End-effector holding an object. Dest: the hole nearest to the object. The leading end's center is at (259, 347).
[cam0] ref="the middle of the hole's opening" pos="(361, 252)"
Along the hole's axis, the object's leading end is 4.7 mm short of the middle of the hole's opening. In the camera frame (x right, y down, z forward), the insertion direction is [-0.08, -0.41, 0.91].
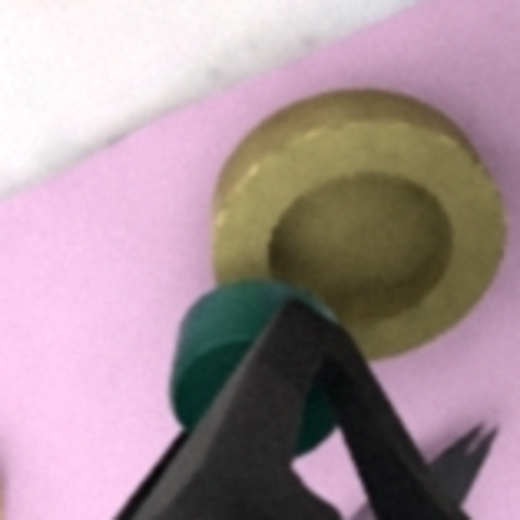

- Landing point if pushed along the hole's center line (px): (258, 330)
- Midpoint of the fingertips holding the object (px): (264, 379)
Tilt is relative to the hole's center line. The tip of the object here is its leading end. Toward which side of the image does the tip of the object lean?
Right
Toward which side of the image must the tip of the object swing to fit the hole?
Left
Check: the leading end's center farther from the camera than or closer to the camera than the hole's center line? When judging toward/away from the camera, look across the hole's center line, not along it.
Farther
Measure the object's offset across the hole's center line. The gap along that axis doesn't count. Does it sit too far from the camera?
Yes.
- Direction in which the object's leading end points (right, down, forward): [0.03, -0.41, 0.91]
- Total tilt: 6.3 deg
